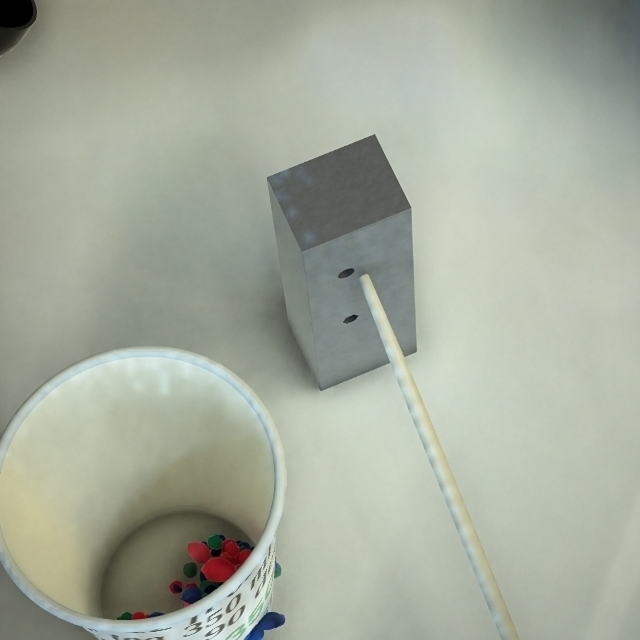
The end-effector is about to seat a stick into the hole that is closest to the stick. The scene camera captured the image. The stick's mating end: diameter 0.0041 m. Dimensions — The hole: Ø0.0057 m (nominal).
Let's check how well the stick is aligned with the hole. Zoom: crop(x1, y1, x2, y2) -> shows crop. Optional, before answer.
crop(300, 260, 400, 360)
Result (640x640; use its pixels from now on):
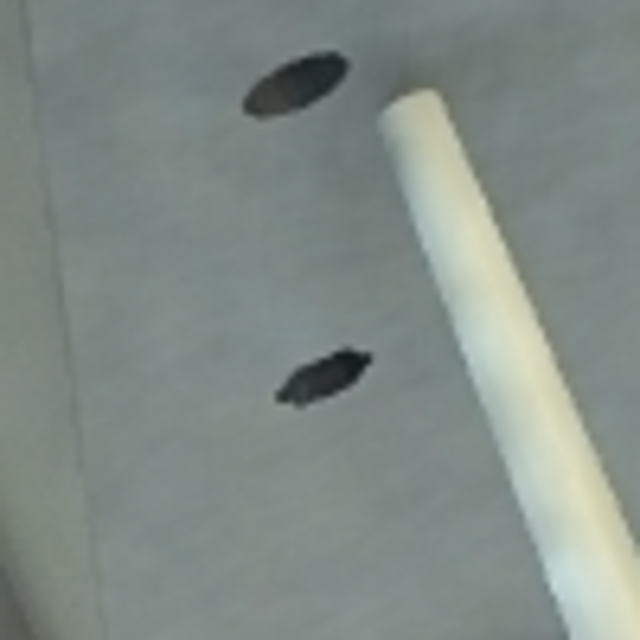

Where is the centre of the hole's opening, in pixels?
[295, 85]

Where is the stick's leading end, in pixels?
[404, 101]

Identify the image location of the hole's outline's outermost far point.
[306, 107]

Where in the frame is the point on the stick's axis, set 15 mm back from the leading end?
[515, 373]

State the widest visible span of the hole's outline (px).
117 px

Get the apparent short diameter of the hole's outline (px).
47 px

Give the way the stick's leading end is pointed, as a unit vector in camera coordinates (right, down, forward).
[-0.36, -0.89, 0.27]

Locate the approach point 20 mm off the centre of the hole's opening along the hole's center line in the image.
[457, 426]

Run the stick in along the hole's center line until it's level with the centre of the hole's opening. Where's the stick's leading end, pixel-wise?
[393, 78]

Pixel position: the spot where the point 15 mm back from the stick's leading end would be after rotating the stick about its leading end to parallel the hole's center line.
[526, 355]

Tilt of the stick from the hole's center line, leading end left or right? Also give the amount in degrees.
Right, 3°

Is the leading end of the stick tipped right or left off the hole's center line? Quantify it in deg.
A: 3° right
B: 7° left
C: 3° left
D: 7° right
A

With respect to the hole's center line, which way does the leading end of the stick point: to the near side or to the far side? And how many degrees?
Near side, 7°

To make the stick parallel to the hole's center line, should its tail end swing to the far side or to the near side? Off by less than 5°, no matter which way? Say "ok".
Near side

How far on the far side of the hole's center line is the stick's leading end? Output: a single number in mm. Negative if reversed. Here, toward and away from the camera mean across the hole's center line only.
4.3

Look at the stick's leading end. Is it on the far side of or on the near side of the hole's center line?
Far side
